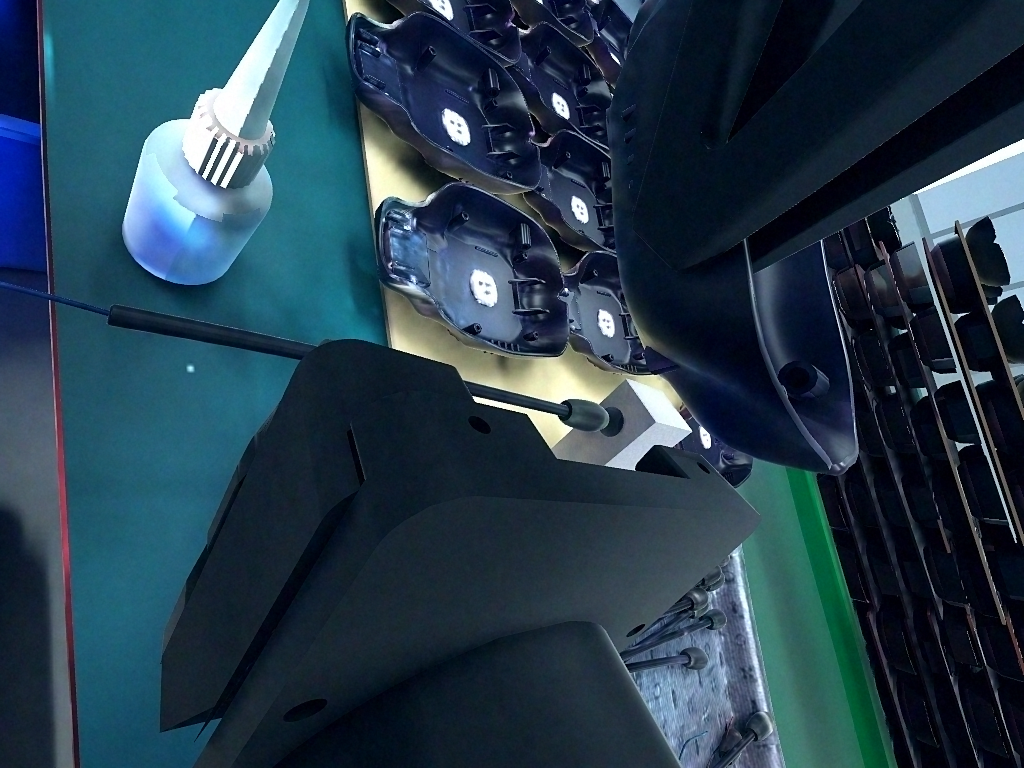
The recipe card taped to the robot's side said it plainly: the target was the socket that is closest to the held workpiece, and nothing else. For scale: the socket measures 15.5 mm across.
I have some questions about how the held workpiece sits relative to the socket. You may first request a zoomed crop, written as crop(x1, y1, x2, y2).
crop(490, 330, 640, 480)
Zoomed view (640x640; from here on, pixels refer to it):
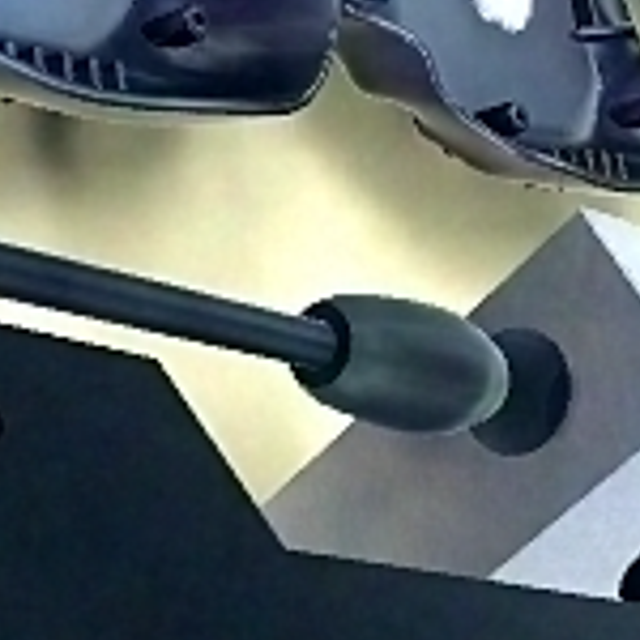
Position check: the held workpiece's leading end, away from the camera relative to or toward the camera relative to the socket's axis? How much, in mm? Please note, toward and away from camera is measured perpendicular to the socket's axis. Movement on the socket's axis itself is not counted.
4.0 mm toward
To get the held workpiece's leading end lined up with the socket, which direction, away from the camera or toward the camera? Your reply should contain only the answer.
away
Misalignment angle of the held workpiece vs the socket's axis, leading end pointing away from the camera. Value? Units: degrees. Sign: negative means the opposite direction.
-0.4
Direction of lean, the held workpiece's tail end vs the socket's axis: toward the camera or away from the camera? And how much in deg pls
0.4° away
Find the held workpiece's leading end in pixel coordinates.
(474, 381)
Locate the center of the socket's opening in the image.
(514, 391)
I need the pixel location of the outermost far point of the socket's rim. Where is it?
(462, 379)
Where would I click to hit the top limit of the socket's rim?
(529, 327)
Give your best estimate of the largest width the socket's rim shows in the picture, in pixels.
129
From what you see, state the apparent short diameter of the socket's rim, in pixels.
108
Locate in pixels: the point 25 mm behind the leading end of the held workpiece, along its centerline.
(334, 351)
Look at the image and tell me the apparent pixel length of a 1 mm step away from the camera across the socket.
7.0
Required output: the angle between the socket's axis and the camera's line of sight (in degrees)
34.7
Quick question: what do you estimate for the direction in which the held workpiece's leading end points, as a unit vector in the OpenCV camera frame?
[0.72, 0.18, 0.67]
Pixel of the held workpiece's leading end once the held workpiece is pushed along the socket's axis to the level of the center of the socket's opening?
(542, 396)
